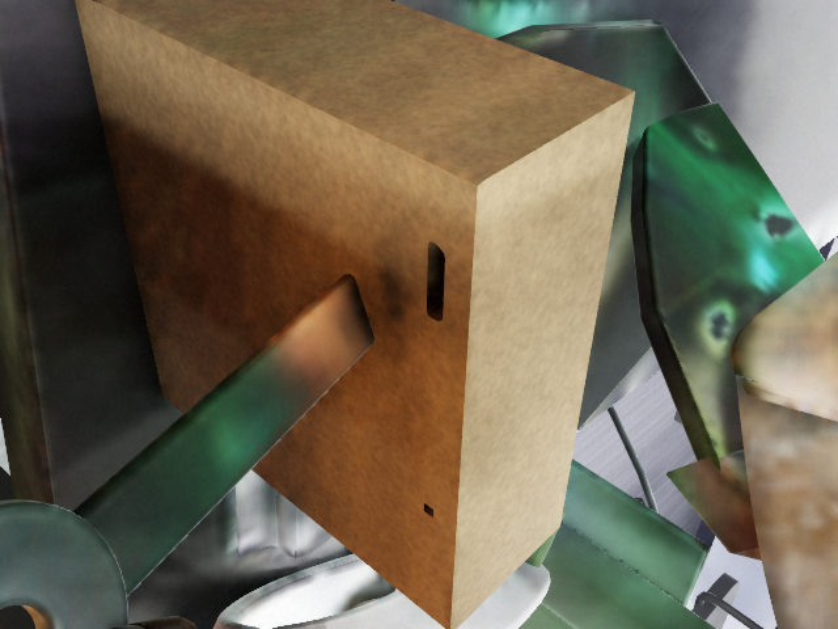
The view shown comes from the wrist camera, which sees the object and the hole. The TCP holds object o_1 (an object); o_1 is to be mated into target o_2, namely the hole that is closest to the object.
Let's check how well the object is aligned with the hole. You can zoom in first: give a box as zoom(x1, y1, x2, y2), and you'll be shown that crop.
zoom(140, 130, 560, 550)
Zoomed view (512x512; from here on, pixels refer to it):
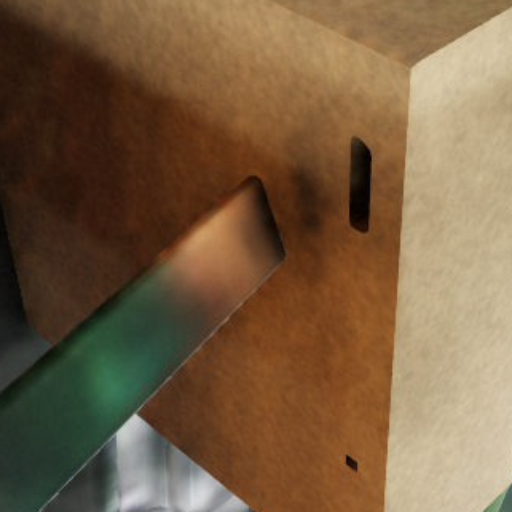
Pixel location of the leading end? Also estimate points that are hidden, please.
[272, 214]
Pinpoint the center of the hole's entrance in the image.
[359, 186]
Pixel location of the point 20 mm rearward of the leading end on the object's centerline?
[123, 360]
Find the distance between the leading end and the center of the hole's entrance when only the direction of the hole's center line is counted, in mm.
2.7
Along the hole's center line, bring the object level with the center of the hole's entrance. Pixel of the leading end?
[295, 200]
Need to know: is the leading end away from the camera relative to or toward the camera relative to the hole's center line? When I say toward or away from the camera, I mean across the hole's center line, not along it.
Away
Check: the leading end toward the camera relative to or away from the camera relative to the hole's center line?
Away
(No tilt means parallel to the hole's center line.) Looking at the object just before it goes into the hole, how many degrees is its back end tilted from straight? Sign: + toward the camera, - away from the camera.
+12.5°
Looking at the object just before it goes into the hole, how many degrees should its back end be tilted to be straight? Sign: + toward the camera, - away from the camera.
-12.5°
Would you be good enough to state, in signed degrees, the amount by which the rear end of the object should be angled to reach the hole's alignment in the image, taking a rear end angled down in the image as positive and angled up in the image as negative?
-8.7°
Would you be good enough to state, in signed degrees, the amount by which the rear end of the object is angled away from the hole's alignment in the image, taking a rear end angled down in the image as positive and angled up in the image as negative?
+8.7°
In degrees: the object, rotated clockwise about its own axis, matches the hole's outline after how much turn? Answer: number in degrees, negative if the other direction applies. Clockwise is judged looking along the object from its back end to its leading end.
22.0
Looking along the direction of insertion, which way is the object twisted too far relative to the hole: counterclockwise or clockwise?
counterclockwise
